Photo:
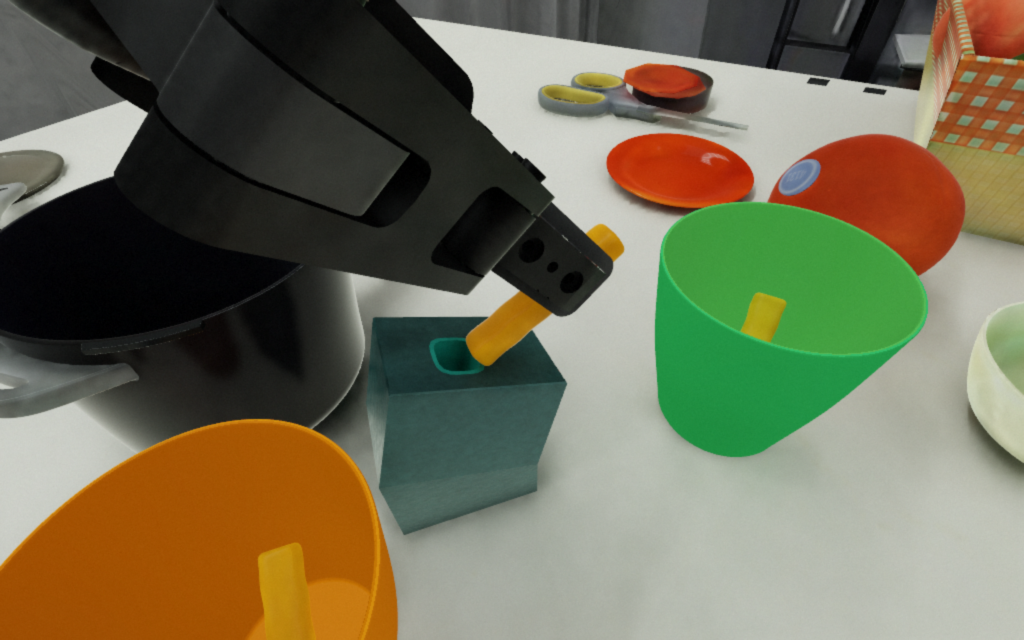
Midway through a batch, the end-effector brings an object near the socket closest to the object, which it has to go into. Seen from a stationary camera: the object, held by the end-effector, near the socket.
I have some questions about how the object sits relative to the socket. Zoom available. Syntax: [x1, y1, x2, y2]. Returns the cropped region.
[380, 280, 540, 440]
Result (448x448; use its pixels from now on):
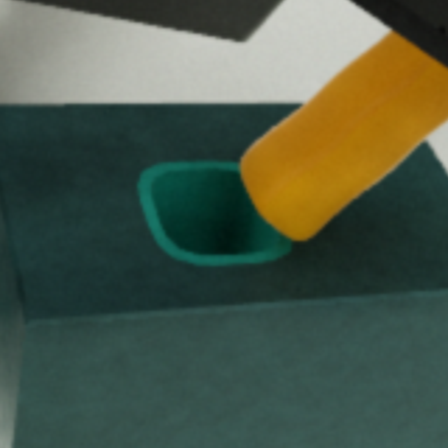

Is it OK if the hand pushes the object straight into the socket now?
Not yet. Swing the object's rear end 36.4 deg left and 17.3 deg to the near side, pivoting on its leading end. Move the object 5 mm left. Then guide it straight in.

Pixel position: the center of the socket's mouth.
(214, 210)

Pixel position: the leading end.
(265, 204)

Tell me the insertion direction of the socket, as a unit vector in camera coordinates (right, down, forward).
[-0.22, 0.83, 0.51]

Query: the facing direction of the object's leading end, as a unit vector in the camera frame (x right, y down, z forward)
[-0.76, 0.64, 0.14]

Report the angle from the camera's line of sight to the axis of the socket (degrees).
53.4 deg

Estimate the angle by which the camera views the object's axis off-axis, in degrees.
75.8 deg

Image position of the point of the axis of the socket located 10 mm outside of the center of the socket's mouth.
(229, 137)

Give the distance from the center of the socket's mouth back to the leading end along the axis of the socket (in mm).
2 mm

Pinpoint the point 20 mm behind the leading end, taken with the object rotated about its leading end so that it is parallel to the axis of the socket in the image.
(300, 51)

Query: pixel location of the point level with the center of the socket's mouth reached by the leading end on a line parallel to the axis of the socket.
(262, 222)

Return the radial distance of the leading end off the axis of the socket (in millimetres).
5 mm
